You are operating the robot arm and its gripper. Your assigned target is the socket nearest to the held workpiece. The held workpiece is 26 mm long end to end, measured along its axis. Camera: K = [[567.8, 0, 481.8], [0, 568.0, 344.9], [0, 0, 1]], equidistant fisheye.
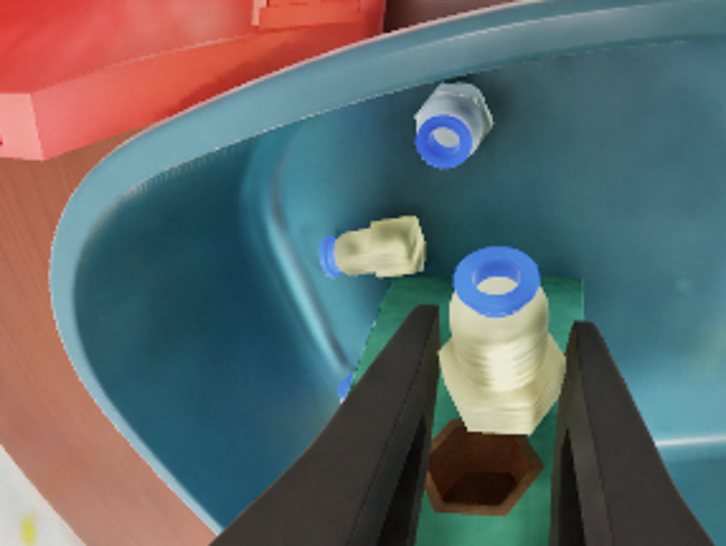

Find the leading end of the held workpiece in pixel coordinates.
(503, 389)

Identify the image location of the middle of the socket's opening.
(477, 464)

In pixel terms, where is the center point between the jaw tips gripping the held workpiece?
(503, 339)

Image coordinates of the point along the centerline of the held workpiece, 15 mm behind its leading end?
(499, 329)

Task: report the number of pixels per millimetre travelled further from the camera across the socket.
4.3

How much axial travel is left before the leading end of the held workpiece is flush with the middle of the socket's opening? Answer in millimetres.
20.2 mm

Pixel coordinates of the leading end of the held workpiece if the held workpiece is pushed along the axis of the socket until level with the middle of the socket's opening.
(509, 463)

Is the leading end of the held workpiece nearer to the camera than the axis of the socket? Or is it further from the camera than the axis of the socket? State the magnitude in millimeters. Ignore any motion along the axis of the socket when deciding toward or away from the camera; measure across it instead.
Nearer, 0.7 mm

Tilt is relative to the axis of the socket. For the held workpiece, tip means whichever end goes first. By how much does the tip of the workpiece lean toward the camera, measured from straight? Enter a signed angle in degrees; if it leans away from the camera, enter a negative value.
-11°

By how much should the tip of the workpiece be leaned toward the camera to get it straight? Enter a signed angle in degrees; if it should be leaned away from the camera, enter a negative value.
11°
